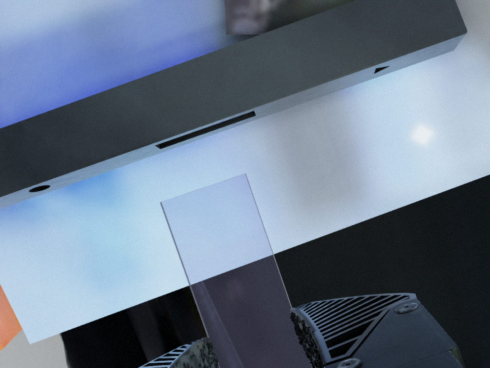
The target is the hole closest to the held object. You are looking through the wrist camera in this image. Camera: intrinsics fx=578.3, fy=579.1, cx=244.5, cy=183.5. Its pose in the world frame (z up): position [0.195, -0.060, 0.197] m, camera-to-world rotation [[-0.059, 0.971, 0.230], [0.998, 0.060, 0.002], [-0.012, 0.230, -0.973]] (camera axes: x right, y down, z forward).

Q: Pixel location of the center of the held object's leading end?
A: (202,188)
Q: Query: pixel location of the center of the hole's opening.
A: (205,130)
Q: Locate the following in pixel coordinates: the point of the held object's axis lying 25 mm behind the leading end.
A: (229,265)
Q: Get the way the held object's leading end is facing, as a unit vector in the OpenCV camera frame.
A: [-0.33, -0.94, -0.06]
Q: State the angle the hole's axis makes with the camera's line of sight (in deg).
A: 76
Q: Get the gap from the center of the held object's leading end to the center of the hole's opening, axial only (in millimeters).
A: 19
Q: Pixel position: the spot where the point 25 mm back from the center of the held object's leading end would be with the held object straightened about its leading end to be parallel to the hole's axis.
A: (227,267)
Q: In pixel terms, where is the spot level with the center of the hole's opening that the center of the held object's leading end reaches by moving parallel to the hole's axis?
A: (184,131)
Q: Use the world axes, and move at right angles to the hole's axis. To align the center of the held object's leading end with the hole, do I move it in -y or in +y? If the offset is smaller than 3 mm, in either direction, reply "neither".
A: +y
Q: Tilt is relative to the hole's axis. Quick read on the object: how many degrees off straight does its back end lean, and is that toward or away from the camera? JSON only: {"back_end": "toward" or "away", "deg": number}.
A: {"back_end": "away", "deg": 11}
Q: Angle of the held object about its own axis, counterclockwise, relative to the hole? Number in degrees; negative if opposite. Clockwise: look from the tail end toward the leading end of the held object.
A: 6
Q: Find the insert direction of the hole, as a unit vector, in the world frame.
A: [-0.87, -0.37, -0.34]
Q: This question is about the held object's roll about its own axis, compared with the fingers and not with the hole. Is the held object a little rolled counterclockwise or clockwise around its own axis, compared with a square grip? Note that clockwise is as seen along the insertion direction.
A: Counterclockwise
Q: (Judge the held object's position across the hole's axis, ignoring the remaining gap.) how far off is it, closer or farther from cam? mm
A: closer, 7 mm
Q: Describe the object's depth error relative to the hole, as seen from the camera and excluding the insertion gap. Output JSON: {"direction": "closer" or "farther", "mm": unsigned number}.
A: {"direction": "closer", "mm": 7}
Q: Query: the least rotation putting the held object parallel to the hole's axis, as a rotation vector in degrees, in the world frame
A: [4, -10, 0]
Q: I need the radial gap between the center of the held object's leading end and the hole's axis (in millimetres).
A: 10
